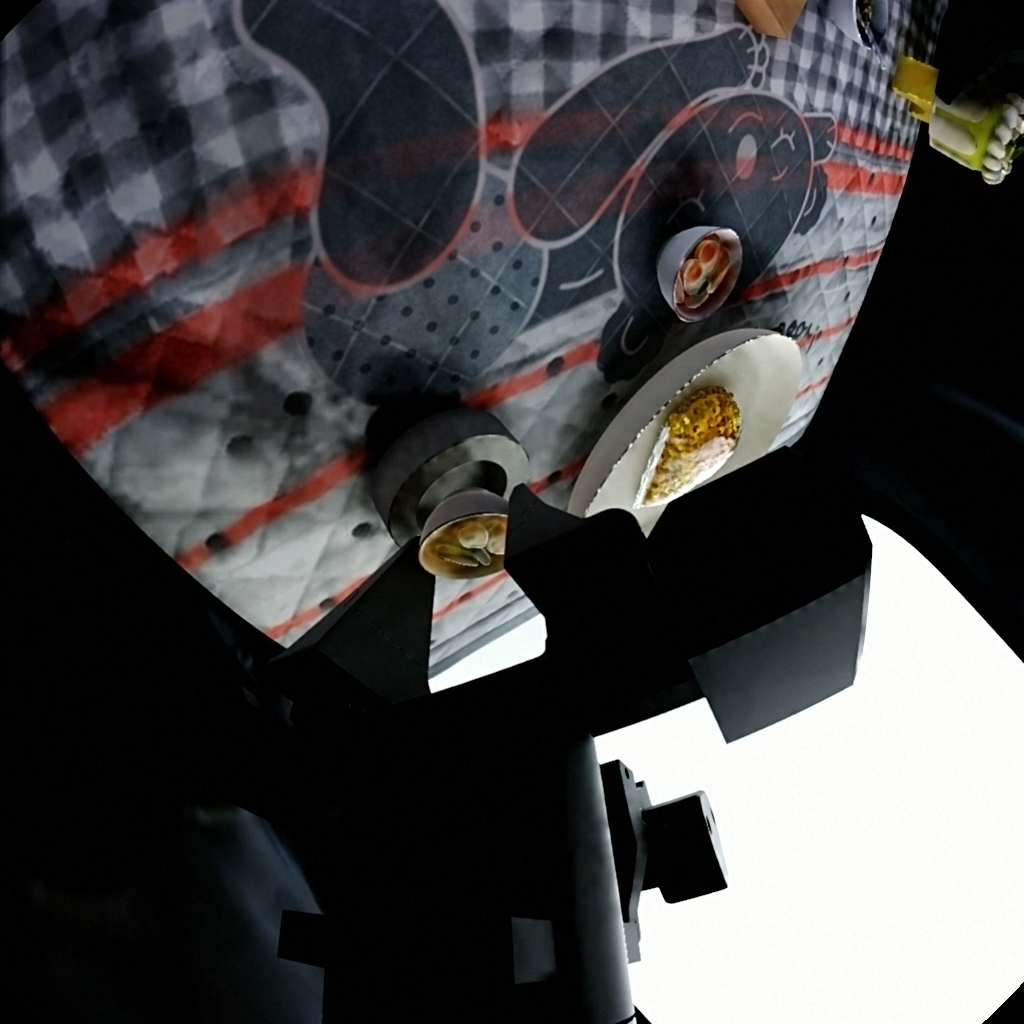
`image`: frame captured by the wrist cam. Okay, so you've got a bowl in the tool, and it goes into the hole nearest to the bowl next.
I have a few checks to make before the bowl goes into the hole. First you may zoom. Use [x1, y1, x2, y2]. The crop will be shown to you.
[380, 400, 570, 590]
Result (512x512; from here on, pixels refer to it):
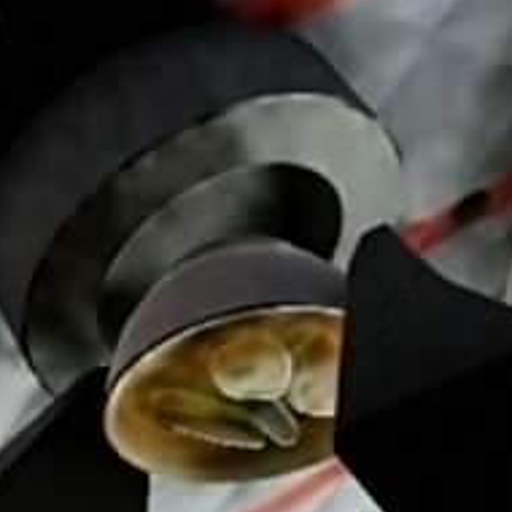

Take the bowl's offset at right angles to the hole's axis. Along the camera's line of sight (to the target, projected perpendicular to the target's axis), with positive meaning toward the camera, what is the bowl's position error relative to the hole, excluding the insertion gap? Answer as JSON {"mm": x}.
{"mm": 2.4}

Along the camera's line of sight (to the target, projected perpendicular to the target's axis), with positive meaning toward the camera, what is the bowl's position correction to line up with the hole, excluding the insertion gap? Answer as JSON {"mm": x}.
{"mm": -2.4}
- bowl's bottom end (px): (234, 284)
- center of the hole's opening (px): (223, 271)
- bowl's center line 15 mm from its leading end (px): (253, 371)
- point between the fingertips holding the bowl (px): (255, 313)
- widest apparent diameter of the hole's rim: 278 px
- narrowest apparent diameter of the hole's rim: 161 px
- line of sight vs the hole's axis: 55°
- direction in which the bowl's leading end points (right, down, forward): [-0.22, -0.79, 0.58]
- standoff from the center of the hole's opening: 4.6 mm
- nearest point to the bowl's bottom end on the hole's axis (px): (238, 293)
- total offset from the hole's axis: 2.5 mm
